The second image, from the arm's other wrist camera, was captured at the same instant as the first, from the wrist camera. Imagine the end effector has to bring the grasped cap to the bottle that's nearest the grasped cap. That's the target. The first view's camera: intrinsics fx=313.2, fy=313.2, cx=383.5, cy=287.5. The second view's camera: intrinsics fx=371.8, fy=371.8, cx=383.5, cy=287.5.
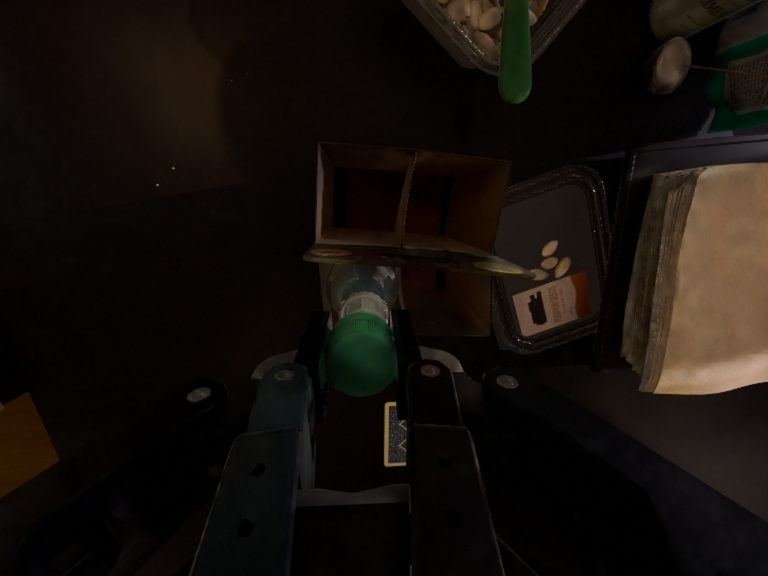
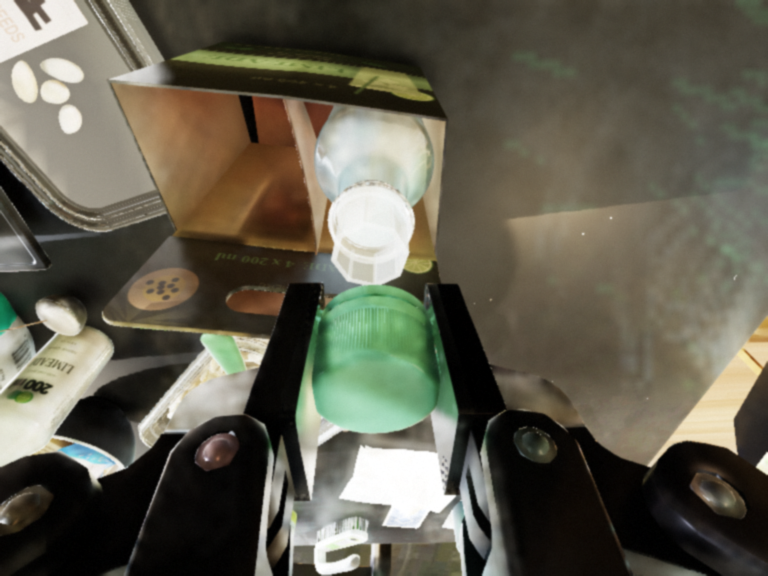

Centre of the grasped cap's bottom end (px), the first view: (361, 341)
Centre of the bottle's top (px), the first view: (364, 328)
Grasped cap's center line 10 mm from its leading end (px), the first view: (361, 353)
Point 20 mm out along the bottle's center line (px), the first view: (366, 347)
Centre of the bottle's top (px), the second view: (369, 256)
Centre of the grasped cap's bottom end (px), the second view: (374, 327)
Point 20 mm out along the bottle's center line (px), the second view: (367, 305)
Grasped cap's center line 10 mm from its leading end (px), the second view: (375, 361)
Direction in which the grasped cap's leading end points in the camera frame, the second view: [-0.03, -0.62, 0.79]
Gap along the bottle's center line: 22.5 mm
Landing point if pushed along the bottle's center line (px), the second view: (376, 269)
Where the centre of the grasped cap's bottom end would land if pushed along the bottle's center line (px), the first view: (360, 320)
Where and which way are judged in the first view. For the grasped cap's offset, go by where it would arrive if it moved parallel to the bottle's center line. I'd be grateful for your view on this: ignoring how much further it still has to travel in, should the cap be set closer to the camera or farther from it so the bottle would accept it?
farther
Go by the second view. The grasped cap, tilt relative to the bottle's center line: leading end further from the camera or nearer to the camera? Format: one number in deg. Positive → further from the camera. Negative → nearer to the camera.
0.1
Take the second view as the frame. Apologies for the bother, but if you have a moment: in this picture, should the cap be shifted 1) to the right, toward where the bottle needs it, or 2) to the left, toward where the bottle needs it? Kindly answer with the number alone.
2
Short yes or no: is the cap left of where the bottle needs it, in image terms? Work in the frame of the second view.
No
